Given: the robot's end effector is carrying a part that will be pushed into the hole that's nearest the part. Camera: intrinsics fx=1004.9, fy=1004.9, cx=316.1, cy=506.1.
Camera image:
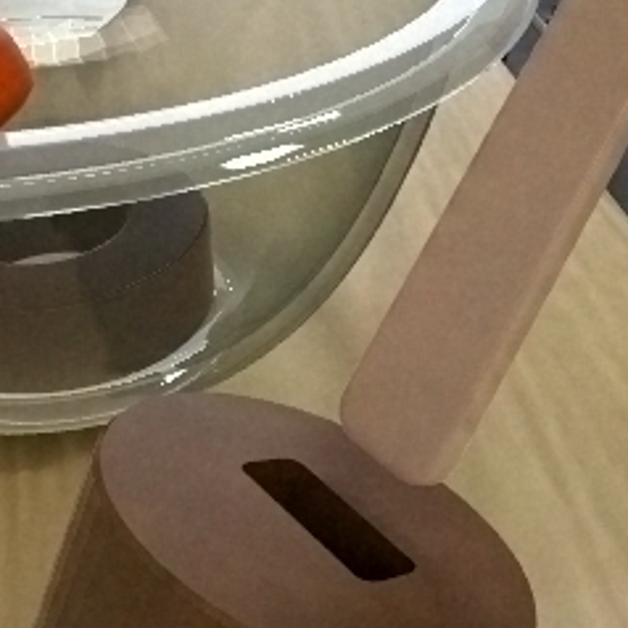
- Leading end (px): (381, 459)
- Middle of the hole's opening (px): (327, 515)
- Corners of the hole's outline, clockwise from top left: (234, 463), (294, 456), (422, 570), (365, 585)
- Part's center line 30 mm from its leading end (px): (572, 109)
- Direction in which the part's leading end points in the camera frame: [-0.42, 0.81, 0.41]
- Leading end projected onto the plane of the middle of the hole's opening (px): (357, 506)
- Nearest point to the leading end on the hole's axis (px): (351, 467)
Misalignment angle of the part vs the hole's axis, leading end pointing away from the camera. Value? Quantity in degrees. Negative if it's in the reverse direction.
-2.8
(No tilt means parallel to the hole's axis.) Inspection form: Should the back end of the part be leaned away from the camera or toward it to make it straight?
The back end should be leaned 2.8° toward the camera.
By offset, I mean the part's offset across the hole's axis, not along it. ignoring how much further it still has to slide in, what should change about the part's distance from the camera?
make it closer
